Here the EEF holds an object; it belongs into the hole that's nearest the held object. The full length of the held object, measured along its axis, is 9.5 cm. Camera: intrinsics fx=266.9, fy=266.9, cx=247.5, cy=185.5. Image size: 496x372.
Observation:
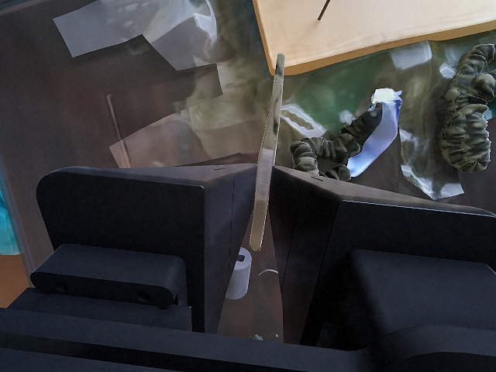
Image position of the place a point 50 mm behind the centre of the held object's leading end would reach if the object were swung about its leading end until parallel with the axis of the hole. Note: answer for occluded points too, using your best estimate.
[266, 169]

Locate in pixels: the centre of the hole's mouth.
[236, 257]

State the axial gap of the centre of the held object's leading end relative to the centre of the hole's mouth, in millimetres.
9 mm

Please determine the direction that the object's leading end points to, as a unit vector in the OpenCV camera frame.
[-0.08, 0.83, 0.55]

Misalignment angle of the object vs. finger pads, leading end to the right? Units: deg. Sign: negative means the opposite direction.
-1

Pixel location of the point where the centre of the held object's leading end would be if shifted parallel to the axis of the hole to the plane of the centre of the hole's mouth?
[252, 262]

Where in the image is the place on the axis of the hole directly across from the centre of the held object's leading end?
[237, 245]

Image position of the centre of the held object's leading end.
[254, 250]

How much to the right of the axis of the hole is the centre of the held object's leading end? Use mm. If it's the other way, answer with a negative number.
+9

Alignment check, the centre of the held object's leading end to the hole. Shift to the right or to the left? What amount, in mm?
left, 9 mm
